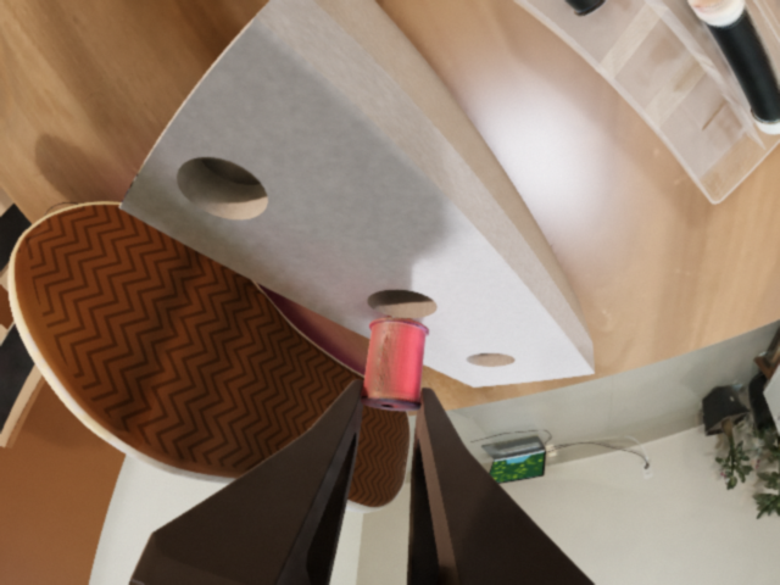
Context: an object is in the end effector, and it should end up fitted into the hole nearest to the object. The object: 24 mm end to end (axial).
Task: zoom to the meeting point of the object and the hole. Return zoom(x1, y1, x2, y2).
zoom(310, 270, 480, 440)
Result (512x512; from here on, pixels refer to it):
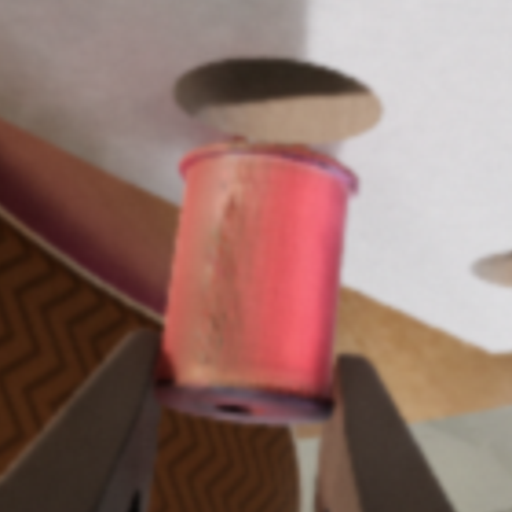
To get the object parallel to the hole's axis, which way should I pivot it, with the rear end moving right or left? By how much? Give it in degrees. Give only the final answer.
Right, 1°
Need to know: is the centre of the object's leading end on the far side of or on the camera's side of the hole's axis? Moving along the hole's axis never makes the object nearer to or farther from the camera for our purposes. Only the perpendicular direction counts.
Far side
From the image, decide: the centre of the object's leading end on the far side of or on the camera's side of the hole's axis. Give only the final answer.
Far side
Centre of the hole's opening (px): [277, 104]
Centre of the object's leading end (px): [270, 170]
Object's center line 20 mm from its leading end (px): [246, 369]
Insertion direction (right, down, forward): [0.11, -0.89, 0.43]
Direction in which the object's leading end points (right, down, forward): [0.12, -0.90, 0.42]
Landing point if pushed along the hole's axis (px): [273, 135]
